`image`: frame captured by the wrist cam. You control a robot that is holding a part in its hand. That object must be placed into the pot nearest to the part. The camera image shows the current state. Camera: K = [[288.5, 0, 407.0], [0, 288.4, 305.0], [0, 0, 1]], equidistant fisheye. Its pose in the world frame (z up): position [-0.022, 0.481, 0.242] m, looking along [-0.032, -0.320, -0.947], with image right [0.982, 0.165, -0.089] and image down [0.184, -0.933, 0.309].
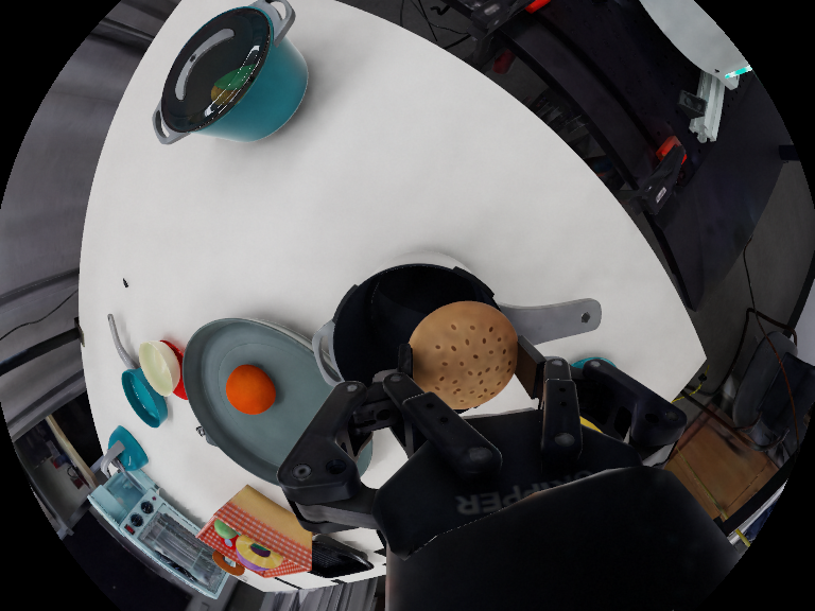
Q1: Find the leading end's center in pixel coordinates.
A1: [462, 355]

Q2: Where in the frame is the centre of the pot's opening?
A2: [419, 353]

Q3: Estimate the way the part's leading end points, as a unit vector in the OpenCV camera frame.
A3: [0.02, -0.30, 0.95]

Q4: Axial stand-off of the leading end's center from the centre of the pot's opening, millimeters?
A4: 10 mm

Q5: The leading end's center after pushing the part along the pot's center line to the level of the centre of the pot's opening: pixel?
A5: [461, 348]

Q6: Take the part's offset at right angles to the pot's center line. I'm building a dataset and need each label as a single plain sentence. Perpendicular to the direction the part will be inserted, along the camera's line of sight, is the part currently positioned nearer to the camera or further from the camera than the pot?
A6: It is positioned nearer to the camera.

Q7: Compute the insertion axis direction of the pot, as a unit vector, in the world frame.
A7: [0.00, 0.00, -1.00]

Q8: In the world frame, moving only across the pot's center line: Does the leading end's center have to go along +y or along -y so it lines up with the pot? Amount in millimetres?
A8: -y, 9 mm

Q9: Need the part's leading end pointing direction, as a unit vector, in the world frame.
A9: [-0.06, -0.02, -1.00]

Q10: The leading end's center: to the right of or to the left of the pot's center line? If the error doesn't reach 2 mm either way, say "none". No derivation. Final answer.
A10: Right

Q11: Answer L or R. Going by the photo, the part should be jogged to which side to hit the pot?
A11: L
